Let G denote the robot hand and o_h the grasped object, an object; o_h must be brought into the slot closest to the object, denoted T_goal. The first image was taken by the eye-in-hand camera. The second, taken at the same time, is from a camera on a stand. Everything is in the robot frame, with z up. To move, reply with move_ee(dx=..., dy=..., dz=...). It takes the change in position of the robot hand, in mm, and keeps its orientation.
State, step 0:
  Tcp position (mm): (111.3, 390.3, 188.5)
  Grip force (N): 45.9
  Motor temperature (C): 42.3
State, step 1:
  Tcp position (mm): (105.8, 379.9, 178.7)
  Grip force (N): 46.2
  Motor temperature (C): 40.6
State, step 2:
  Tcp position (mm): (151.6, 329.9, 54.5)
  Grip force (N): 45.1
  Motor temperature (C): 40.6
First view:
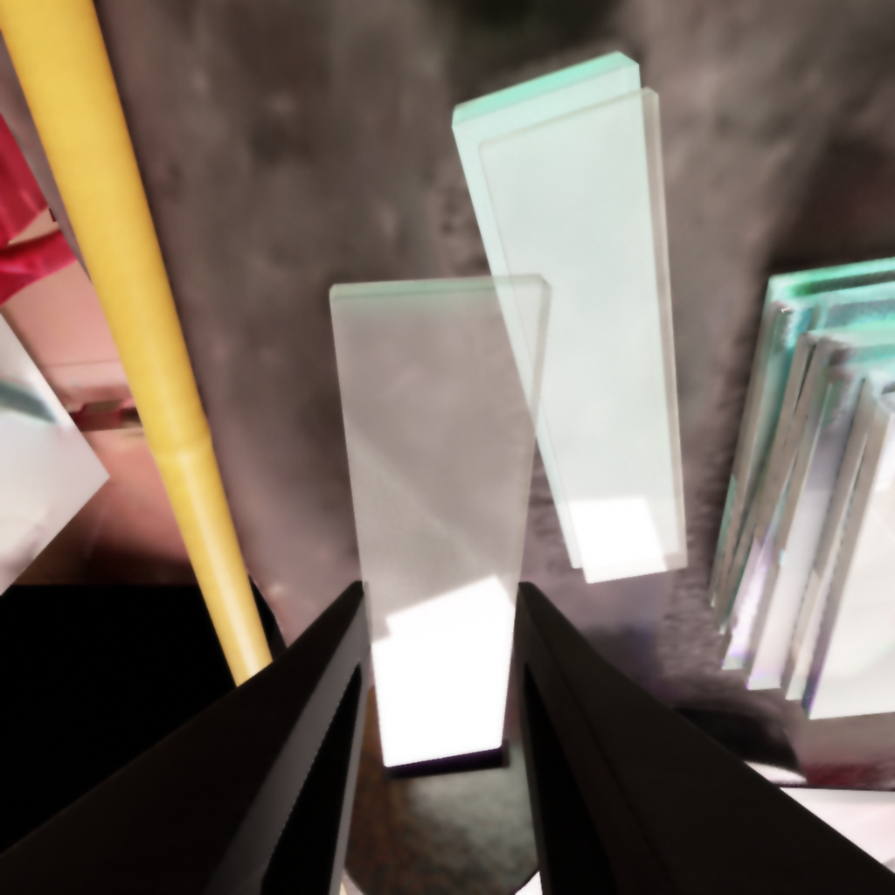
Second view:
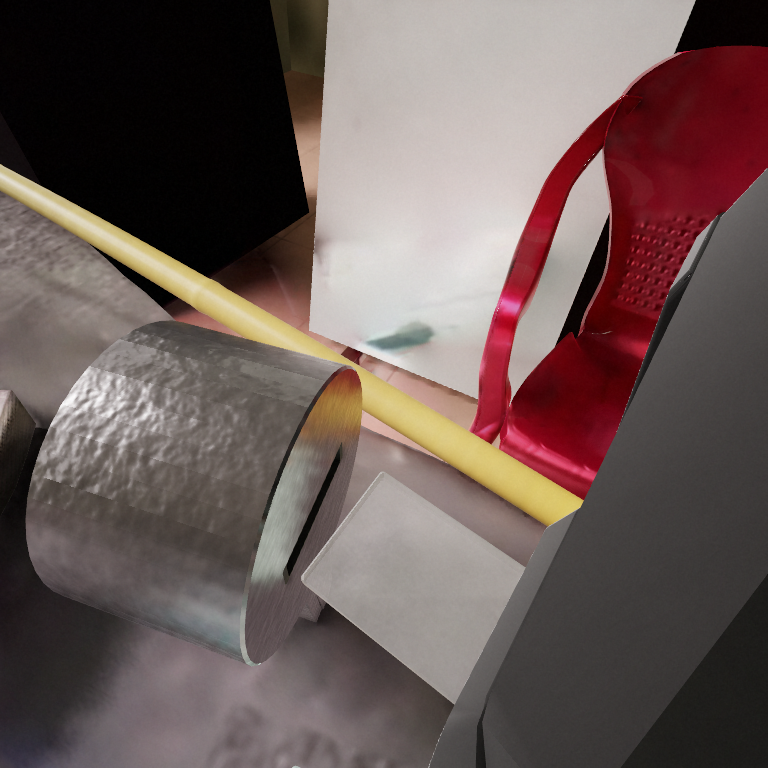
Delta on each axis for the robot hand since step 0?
(40.3, -60.4, -134.0)
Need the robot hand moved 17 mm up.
move_ee(dx=0.0, dy=0.0, dz=17.0)
